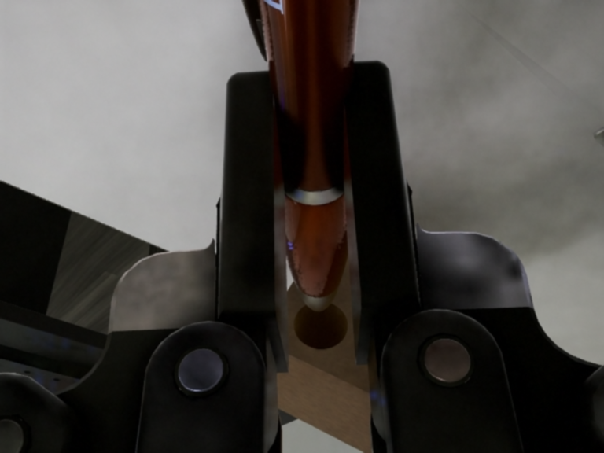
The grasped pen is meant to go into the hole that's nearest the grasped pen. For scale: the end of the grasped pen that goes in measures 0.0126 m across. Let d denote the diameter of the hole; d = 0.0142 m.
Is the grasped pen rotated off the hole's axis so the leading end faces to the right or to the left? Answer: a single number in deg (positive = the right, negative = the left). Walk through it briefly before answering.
Leading end at (318, 304)
50 mm back along its center line: (313, 185)
If it were straight, that would be at (319, 158)
The difference has a component of 5.7 px to the left
At about 5.89 px/mm, that's 5.7 / 5.89 = 1.0 mm
Its rear end leans asin(1.0 / 50) = 1° that way, so its leading end points to the right
=> +1
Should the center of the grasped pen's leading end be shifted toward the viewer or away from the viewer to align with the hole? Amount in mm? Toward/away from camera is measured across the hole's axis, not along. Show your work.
Leading end at (318, 304), hole at (320, 324)
Gap along the axis ≈ 17.2 mm
Pushed straight in, it lands at (317, 338)
Its miss has a component of 13.6 px toward the viewer
Scale that way ≈ 3.45 px/mm
Offset = 13.6 / 3.45 = 3.9 mm
=> away, 3.9 mm
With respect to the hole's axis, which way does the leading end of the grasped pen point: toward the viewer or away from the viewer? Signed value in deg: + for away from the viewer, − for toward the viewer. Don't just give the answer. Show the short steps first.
Leading end at (318, 304)
50 mm back along its center line: (313, 185)
If it were straight, that would be at (319, 158)
The difference has a component of 25.6 px toward the viewer
At about 4.38 px/mm, that's 25.6 / 4.38 = 5.8 mm
Its rear end leans asin(5.8 / 50) = 7° that way, so its leading end points away from the viewer
=> +7
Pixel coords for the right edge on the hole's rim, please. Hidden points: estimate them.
(347, 325)
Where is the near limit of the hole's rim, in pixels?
(320, 349)
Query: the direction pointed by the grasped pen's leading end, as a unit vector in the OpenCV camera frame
[0.04, 0.51, 0.86]
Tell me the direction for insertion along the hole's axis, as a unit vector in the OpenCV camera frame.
[0.02, 0.60, 0.80]
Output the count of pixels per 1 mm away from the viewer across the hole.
3.4
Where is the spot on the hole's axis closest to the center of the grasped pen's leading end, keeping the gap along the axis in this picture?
(321, 290)
